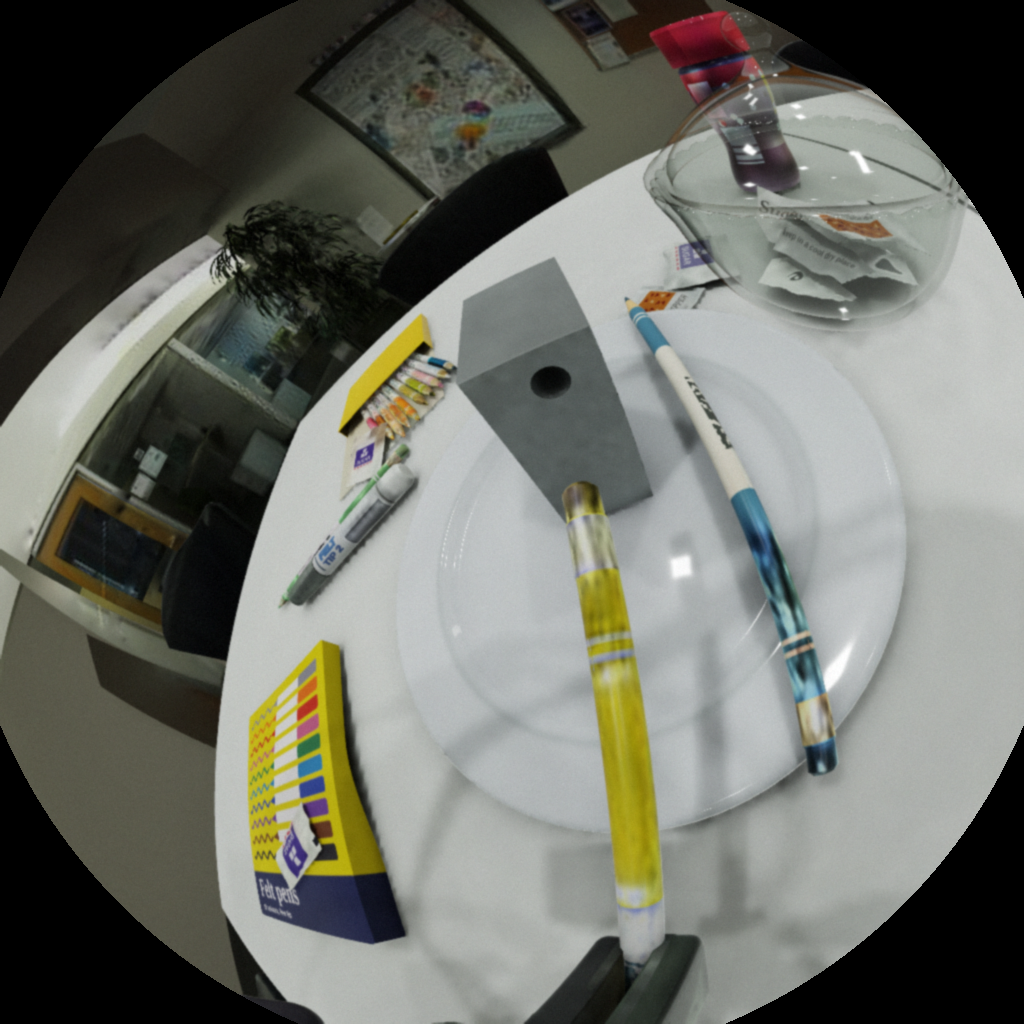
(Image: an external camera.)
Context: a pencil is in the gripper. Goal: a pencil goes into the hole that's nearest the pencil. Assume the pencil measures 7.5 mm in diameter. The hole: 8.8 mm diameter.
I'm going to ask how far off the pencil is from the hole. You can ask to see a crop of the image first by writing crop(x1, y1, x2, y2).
crop(340, 320, 780, 760)
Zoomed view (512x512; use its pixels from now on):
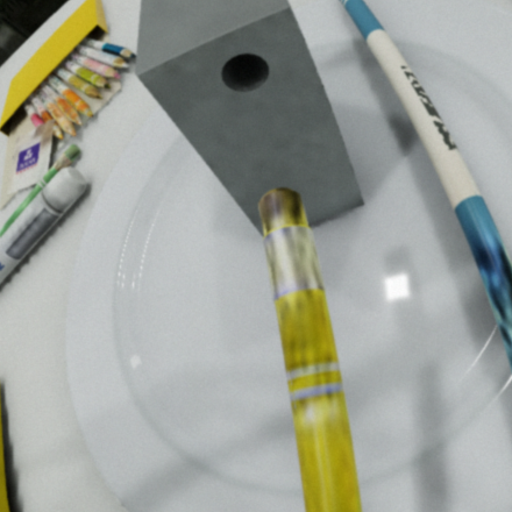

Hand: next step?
Swing the pencil's back end 7° to the near side, pivoting on its leading end. Shift the pencil 0.9 mm left and 5.4 mm to the near side. Then guide it straight in.
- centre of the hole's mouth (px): (245, 73)
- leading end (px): (278, 196)
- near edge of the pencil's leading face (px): (276, 185)
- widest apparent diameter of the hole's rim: 48 px
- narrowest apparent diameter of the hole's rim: 38 px
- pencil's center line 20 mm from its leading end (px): (304, 320)
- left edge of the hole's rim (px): (222, 78)
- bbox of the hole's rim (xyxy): [221, 53, 269, 91]
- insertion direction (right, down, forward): [-0.06, -0.82, 0.57]

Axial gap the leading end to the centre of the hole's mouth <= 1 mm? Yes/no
no
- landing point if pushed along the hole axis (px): (255, 93)
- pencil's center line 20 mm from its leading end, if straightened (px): (302, 315)
